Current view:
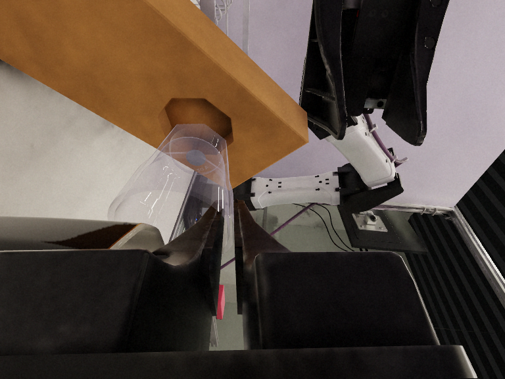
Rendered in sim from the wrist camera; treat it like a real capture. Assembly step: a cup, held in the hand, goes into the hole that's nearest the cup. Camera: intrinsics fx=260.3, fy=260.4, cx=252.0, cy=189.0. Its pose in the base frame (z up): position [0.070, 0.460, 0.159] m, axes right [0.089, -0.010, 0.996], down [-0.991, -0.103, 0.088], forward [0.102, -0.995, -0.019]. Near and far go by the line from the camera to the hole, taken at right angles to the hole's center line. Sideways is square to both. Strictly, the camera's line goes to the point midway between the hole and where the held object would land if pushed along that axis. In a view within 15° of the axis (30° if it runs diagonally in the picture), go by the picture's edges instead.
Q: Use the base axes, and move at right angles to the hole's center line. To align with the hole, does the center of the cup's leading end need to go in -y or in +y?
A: +y
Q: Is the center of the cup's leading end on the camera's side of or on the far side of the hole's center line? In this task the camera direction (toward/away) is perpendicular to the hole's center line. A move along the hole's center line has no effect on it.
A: far side
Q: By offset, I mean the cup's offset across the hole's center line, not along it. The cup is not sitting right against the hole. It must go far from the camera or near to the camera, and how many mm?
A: Near to the camera, by 13.4 mm.
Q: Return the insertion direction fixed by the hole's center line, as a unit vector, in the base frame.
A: [0.87, -0.50, 0.00]
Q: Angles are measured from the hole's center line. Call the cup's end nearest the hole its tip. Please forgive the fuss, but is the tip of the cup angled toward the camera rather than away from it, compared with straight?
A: No
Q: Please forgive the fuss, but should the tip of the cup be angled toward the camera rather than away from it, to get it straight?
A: Yes
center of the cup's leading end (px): (196, 151)
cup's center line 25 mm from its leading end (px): (190, 173)
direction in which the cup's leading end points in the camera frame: [0.01, -0.68, 0.73]
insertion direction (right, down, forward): [0.08, -0.81, 0.58]
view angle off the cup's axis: 36 degrees
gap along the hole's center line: 7.3 mm
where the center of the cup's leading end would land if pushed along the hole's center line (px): (198, 144)
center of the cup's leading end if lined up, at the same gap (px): (194, 136)
